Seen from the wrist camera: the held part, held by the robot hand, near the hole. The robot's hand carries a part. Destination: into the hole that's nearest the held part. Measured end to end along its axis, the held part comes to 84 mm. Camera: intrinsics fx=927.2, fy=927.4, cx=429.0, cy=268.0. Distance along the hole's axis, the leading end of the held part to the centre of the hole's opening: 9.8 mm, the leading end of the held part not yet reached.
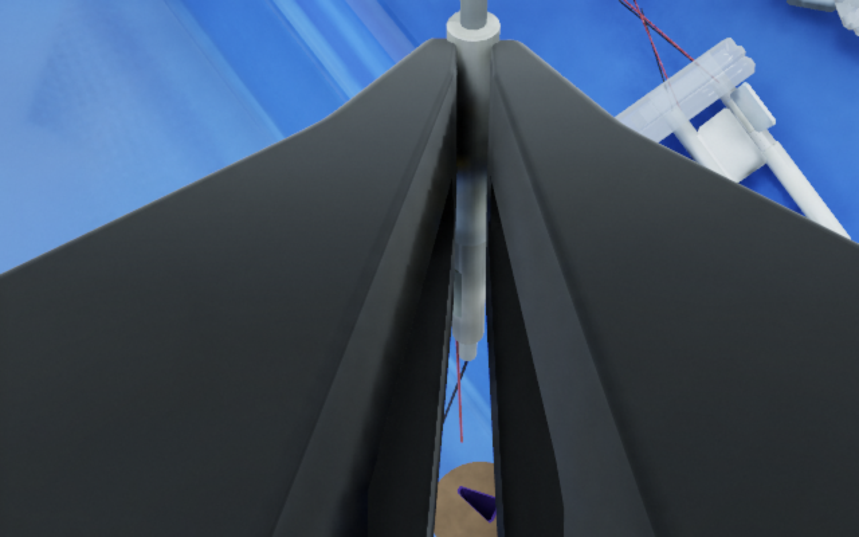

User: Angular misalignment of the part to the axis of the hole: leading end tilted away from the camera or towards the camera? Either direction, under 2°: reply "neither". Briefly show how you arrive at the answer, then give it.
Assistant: Leading end at (450, 437)
50 mm back along its center line: (448, 225)
If it were straight, that would be at (355, 216)
The difference has a component of 35.9 px towards the camera
At about 5.52 px/mm, that's 35.9 / 5.52 = 6.5 mm
Its tail end leans asin(6.5 / 50) = 7° that way, so its leading end points away from the camera
=> away

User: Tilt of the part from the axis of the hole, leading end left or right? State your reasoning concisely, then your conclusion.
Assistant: Leading end at (450, 437)
50 mm back along its center line: (448, 225)
If it were straight, that would be at (355, 216)
The difference has a component of 80.7 px right
At about 8.31 px/mm, that's 80.7 / 8.31 = 9.7 mm
Its tail end leans asin(9.7 / 50) = 11° that way, so its leading end points left
=> left

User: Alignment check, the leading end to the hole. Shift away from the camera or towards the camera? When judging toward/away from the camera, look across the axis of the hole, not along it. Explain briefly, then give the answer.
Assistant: Leading end at (450, 437), hole at (475, 504)
Gap along the axis ≈ 9.8 mm
Pushed straight in, it lands at (464, 469)
Its miss has a component of 36.6 px away from the camera
Scale that way ≈ 5.28 px/mm
Offset = 36.6 / 5.28 = 6.9 mm
=> towards

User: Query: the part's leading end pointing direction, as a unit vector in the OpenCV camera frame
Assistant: [0.02, 0.64, 0.77]

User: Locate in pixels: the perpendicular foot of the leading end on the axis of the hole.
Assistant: (461, 473)

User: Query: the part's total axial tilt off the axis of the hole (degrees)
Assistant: 14°
